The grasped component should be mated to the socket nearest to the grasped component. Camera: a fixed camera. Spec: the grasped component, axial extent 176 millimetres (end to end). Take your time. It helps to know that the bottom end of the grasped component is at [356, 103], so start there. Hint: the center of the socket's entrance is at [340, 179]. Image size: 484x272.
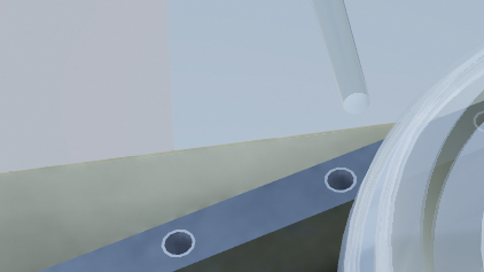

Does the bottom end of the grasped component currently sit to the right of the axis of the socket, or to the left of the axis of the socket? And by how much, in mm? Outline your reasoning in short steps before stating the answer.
Leading end at [356, 103], socket at [340, 179]
Gap along the axis ≈ 32.0 mm
Pushed straight in, it lands at [354, 193]
Its miss has a component of 14.5 px to the right
Scale that way ≈ 4.04 px/mm
Offset = 14.5 / 4.04 = 3.6 mm
Answer: 3.6 mm right

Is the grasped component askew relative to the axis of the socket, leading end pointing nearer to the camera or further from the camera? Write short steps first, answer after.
Leading end at [356, 103]
20 mm back along its center line: [338, 40]
If it were straight, that would be at [357, 33]
The difference has a component of 5.9 px nearer to the camera
At about 3.45 px/mm, that's 5.9 / 3.45 = 1.7 mm
Its rear end leans asin(1.7 / 20) = 5° that way, so its leading end points further from the camera
Answer: Further

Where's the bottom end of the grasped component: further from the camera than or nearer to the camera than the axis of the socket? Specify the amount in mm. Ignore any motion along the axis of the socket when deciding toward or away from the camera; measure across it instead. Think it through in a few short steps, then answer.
Leading end at [356, 103], socket at [340, 179]
Gap along the axis ≈ 32.0 mm
Pushed straight in, it lands at [354, 193]
Its miss has a component of 13.7 px nearer to the camera
Scale that way ≈ 3.18 px/mm
Offset = 13.7 / 3.18 = 4.3 mm
Answer: 4.3 mm nearer

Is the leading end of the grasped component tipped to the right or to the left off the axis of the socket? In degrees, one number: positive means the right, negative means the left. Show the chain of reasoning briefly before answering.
Leading end at [356, 103]
20 mm back along its center line: [338, 40]
If it were straight, that would be at [357, 33]
The difference has a component of 19.3 px to the left
At about 5.06 px/mm, that's 19.3 / 5.06 = 3.8 mm
Its rear end leans asin(3.8 / 20) = 11° that way, so its leading end points to the right
Answer: 11

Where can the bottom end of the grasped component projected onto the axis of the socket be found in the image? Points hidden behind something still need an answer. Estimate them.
[340, 88]
